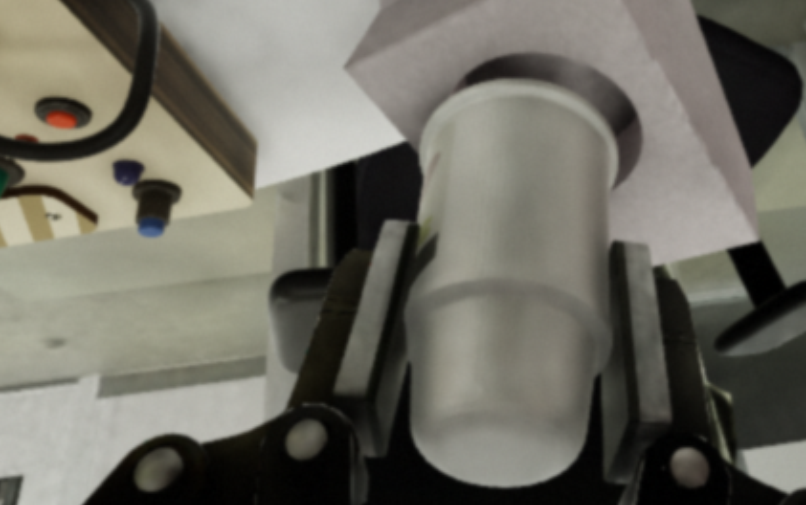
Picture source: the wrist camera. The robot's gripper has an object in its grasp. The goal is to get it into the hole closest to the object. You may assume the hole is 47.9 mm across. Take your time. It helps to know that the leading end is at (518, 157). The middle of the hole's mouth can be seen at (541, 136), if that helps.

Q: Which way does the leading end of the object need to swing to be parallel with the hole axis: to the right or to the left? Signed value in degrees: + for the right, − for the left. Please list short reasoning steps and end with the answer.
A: Leading end at (518, 157)
50 mm back along its center line: (505, 340)
If it were straight, that would be at (471, 341)
The difference has a component of 32.1 px to the right
At about 5.51 px/mm, that's 32.1 / 5.51 = 5.8 mm
Its back end leans asin(5.8 / 50) = 7° that way, so its leading end points to the left
Final answer: +7
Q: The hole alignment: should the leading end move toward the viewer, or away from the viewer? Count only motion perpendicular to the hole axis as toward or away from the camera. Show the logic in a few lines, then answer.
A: Leading end at (518, 157), hole at (541, 136)
Gap along the axis ≈ 6.2 mm
Pushed straight in, it lands at (523, 140)
Its miss has a component of 9.0 px away from the viewer
Scale that way ≈ 3.07 px/mm
Offset = 9.0 / 3.07 = 2.9 mm
Final answer: Toward
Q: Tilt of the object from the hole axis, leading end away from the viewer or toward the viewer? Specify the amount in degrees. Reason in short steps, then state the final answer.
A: If it were straight, the object would be seen about 44° from end-on
It's seen about 42° from end-on
Its back end leans 44 - 42 = 2° toward the viewer, so its leading end points away from the viewer
Final answer: Away, 2°
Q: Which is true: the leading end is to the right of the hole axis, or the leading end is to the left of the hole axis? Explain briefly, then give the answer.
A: Leading end at (518, 157), hole at (541, 136)
Gap along the axis ≈ 6.2 mm
Pushed straight in, it lands at (523, 140)
Its miss has a component of 16.9 px to the left
Scale that way ≈ 4.13 px/mm
Offset = 16.9 / 4.13 = 4.1 mm
Final answer: Left
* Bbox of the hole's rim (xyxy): [445, 52, 642, 205]
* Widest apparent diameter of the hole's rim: 199 px
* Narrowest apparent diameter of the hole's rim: 149 px
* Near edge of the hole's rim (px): (562, 56)
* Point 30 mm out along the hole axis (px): (520, 229)
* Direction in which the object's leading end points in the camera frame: [0.04, -0.64, 0.77]
